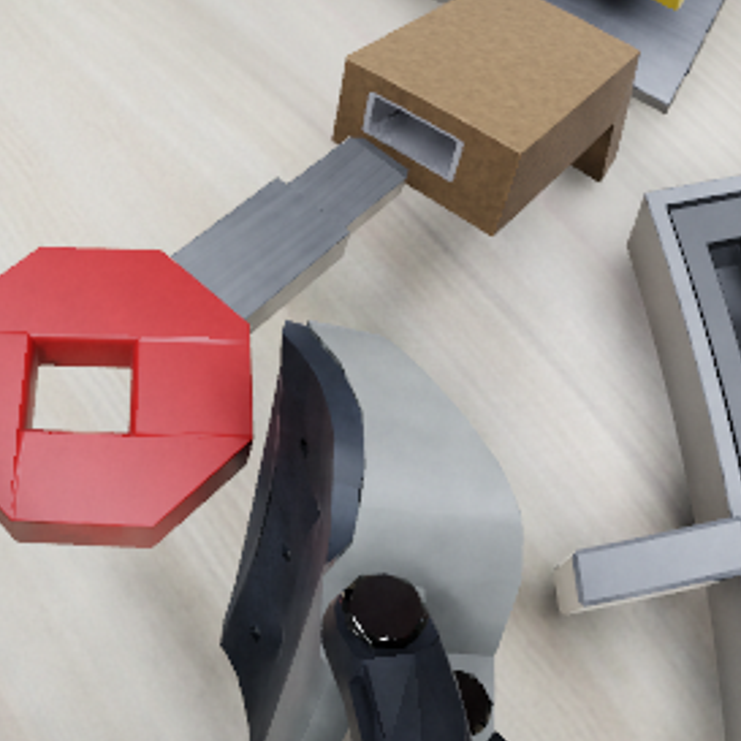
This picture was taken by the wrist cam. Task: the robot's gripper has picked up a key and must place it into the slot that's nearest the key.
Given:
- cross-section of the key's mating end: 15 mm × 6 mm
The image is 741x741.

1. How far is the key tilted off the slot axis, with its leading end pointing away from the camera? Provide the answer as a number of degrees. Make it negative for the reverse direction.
-7
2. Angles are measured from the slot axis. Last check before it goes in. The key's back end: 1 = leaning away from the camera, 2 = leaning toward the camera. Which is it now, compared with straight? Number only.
1
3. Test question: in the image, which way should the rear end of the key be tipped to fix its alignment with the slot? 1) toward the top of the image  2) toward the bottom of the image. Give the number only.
1
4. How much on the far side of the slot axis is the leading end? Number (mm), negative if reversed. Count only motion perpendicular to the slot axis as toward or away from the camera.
6
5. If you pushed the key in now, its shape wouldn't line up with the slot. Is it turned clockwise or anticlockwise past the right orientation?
It's turned clockwise past it.
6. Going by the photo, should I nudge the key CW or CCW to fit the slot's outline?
Nudge it 7° CCW.
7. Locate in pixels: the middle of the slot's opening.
(411, 135)
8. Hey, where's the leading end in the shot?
(385, 156)
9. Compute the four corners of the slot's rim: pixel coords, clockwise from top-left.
(374, 95), (457, 141), (447, 177), (367, 131)
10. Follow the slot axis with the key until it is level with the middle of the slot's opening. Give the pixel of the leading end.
(391, 152)
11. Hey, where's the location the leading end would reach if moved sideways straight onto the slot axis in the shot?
(404, 140)
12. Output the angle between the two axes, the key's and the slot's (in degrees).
7
